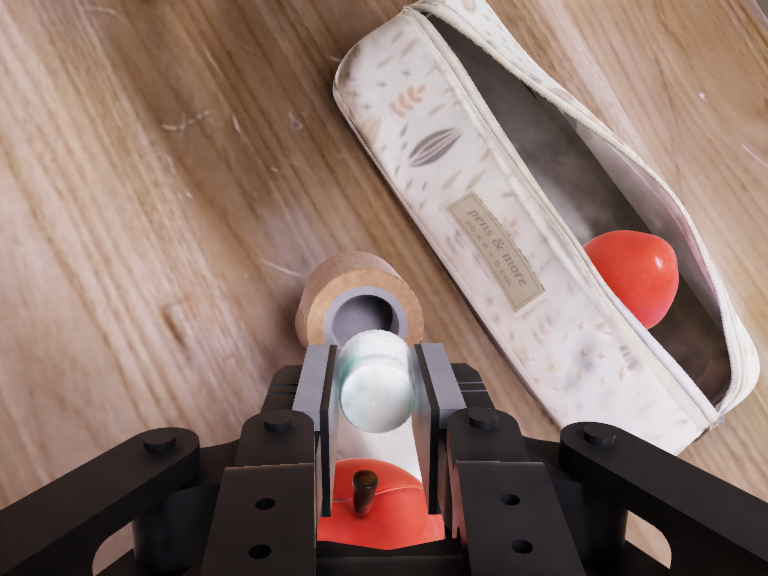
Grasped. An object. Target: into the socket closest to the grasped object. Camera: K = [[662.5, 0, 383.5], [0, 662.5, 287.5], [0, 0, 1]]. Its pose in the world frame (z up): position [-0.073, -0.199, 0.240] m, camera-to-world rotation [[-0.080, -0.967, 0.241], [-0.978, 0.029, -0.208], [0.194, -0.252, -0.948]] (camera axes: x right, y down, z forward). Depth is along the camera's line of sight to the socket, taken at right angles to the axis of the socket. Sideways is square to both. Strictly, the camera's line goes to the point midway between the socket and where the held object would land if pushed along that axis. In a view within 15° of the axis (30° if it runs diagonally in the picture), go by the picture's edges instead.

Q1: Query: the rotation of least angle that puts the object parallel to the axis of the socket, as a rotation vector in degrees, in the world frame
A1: [6, 2, 3]
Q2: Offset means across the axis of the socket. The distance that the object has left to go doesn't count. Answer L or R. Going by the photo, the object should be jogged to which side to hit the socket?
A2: R
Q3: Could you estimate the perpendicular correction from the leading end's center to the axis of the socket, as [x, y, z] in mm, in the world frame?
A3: [0.2, -1.5, 0.2]
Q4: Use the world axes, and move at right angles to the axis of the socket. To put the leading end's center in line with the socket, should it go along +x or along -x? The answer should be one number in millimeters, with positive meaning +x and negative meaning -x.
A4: 0.2
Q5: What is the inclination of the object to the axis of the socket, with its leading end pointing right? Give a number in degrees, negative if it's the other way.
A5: 7
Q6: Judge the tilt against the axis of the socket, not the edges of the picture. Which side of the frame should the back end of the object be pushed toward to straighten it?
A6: Right
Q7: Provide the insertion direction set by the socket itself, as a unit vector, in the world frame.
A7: [0.45, -0.06, -0.89]
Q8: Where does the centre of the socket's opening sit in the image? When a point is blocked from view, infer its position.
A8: (365, 327)
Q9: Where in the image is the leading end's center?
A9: (375, 366)
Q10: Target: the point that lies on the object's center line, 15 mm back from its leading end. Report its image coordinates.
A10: (377, 390)
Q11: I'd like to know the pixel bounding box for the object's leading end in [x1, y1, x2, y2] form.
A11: [337, 329, 413, 402]
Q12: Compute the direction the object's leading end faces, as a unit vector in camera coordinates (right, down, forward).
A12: [-0.03, -0.24, 0.97]
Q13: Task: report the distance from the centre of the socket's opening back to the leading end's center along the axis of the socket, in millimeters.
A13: 32.9 mm
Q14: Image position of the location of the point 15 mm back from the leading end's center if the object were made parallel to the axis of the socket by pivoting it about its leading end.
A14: (385, 388)
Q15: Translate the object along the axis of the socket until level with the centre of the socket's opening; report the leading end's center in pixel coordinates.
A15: (360, 329)
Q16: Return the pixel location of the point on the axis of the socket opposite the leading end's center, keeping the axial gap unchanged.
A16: (381, 364)
